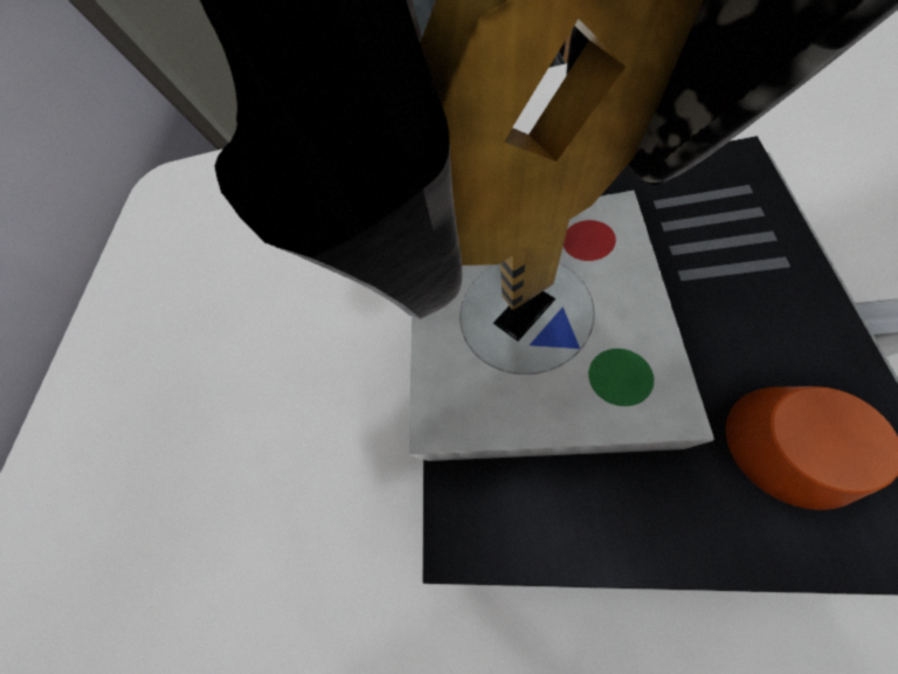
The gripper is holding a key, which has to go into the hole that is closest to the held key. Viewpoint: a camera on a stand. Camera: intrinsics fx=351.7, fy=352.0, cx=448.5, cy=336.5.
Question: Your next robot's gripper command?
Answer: Swing the key's back end 3° left and 5° farther from the camera, pivoting on its leading end. Twist it 16° counterclockwise, as seen from its back end. Shift the key 0.8 mm left. Then guide it straight in.
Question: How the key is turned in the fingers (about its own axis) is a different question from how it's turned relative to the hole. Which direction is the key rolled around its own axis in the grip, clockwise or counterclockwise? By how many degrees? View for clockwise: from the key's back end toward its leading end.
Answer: 3° counterclockwise
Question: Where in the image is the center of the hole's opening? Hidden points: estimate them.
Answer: [524, 311]
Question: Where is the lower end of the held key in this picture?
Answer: [527, 295]
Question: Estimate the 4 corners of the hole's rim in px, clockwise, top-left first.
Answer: [530, 285], [551, 299], [517, 337], [496, 322]
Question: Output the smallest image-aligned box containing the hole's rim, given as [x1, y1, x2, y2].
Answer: [496, 285, 551, 337]
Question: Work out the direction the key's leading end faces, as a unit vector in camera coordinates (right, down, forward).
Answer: [0.16, 0.32, 0.93]
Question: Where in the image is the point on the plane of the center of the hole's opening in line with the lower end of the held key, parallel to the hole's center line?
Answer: [527, 312]
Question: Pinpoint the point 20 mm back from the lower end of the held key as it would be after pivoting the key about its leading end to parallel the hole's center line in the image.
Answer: [524, 232]
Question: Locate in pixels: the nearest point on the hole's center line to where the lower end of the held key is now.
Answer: [523, 294]
